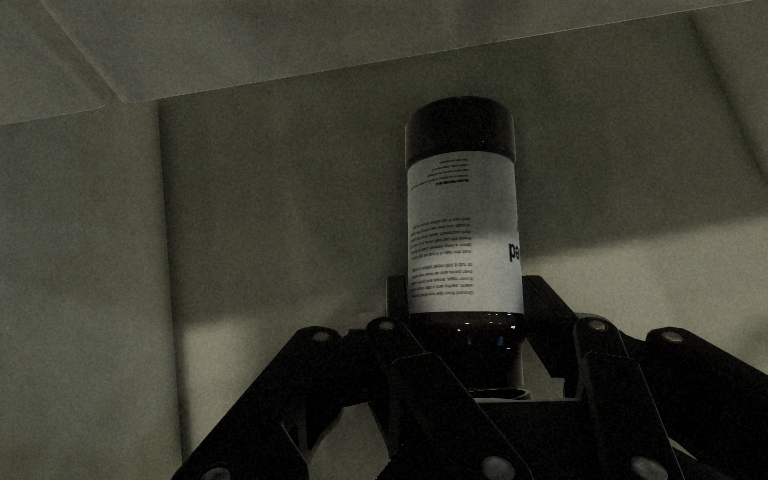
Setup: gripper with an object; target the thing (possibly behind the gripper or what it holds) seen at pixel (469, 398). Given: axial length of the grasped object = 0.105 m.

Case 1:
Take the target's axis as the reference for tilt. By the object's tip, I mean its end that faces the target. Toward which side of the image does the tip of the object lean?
Left
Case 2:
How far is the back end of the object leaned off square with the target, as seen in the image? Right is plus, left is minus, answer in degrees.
8°
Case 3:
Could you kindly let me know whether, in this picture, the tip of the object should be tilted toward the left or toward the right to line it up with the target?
The tip should be tilted toward the right.
